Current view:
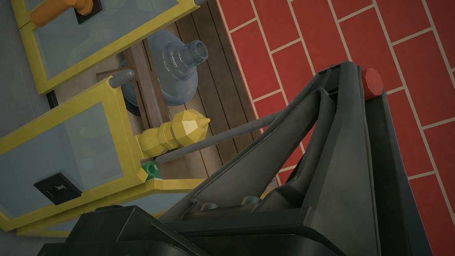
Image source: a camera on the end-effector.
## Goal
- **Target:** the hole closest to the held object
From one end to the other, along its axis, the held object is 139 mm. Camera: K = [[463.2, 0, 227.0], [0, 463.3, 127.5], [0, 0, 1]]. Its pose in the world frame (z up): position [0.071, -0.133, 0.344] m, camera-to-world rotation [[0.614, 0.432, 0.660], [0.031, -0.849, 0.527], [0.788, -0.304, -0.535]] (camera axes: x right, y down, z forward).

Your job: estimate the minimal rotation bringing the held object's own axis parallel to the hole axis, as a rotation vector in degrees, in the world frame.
[-10, 13, 0]

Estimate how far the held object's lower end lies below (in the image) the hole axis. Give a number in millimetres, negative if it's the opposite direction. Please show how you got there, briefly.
Leading end at (155, 161), hole at (153, 168)
Gap along the axis ≈ 1.9 mm
Pushed straight in, it lands at (152, 162)
Its miss has a component of 6.0 px toward the top of the picture
Scale that way ≈ 1.85 px/mm
Offset = 6.0 / 1.85 = 3.2 mm
Answer: -3.2

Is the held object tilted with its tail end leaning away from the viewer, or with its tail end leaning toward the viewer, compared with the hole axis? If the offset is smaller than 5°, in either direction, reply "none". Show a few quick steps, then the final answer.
Leading end at (155, 161)
50 mm back along its center line: (209, 141)
If it were straight, that would be at (228, 134)
The difference has a component of 16.5 px toward the viewer
At about 1.18 px/mm, that's 16.5 / 1.18 = 14.0 mm
Its tail end leans asin(14.0 / 50) = 16° that way, so its leading end points away from the viewer
Answer: toward

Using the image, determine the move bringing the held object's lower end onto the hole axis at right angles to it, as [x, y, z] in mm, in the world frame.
[0.8, -3.5, 0.0]

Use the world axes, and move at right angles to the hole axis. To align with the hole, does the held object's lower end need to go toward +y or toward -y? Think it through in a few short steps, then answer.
Move toward the bottom of the picture ≈ 3.2 mm, along [0.60, -0.80, 0.00]
Move away from the viewer ≈ -1.5 mm, along [0.80, 0.60, 0.00]
y: 3.2 × -0.8 + -1.5 × 0.6 = -3.5 mm
Answer: -y

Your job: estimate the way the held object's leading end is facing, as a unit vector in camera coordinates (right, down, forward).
[-0.62, 0.24, 0.75]

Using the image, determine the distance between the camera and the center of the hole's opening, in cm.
25.5 cm

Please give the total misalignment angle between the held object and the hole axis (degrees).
16
